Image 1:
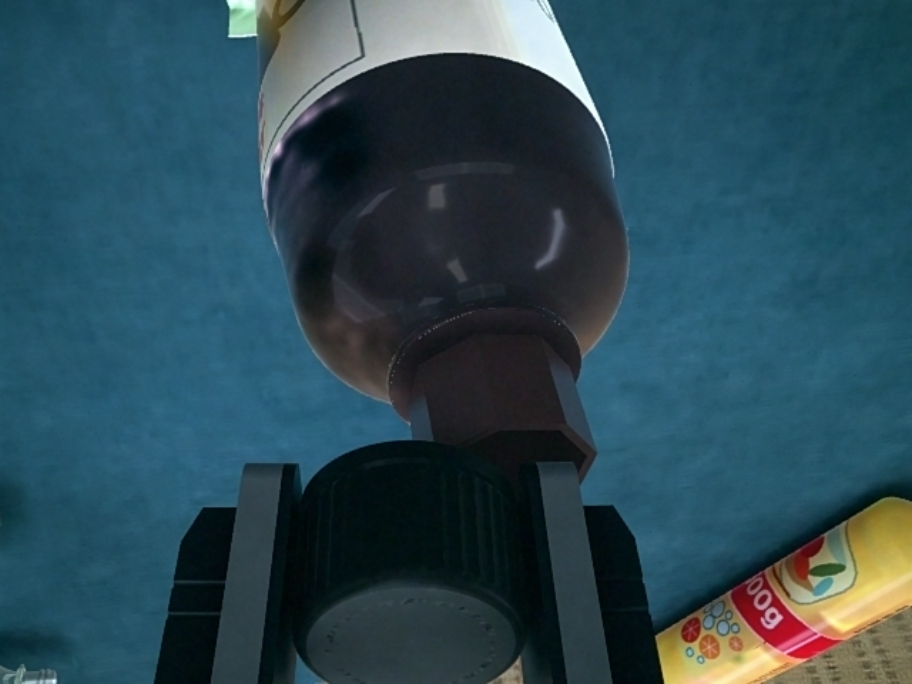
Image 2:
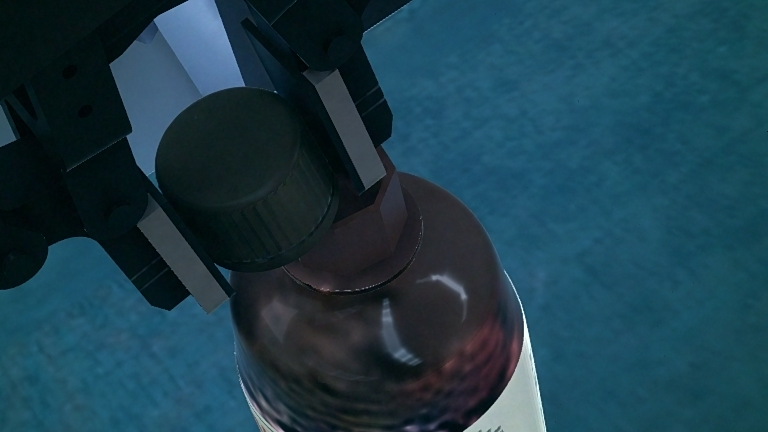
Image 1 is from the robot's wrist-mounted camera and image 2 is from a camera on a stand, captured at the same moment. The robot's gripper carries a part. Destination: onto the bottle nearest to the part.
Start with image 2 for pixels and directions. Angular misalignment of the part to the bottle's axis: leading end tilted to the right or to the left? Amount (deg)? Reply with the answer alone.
7.7 degrees right
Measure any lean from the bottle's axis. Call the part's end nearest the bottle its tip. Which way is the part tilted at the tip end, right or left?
Right
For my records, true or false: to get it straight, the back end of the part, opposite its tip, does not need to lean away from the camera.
True
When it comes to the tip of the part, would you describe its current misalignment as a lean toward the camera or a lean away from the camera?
Toward
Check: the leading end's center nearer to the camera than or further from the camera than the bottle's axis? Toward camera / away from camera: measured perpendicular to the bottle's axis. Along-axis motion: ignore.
Nearer
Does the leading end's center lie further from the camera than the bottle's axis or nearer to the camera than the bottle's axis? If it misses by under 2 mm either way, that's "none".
Nearer
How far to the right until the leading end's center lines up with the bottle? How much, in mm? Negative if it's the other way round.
14.1
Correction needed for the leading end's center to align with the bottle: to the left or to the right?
Right
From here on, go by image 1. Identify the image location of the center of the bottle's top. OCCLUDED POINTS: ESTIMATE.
(510, 475)
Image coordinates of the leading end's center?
(409, 514)
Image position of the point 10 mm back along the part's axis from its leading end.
(410, 578)
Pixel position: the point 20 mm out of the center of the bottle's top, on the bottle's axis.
(540, 606)
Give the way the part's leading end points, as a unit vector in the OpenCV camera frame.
[-0.05, -0.68, 0.73]
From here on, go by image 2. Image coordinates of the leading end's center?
(264, 206)
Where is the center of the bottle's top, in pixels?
(331, 176)
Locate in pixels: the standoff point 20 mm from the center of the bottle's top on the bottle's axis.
(311, 113)
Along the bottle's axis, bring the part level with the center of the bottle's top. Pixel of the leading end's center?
(269, 219)
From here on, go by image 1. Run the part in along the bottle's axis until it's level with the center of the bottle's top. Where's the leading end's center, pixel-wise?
(405, 487)
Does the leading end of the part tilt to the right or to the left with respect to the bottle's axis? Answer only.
Right
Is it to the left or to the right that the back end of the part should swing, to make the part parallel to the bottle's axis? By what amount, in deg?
5.5 degrees right
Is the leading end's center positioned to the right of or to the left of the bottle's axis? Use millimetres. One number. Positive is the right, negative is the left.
-14.7
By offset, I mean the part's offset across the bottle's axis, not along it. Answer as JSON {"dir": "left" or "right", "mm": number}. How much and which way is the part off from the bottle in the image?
{"dir": "left", "mm": 14.7}
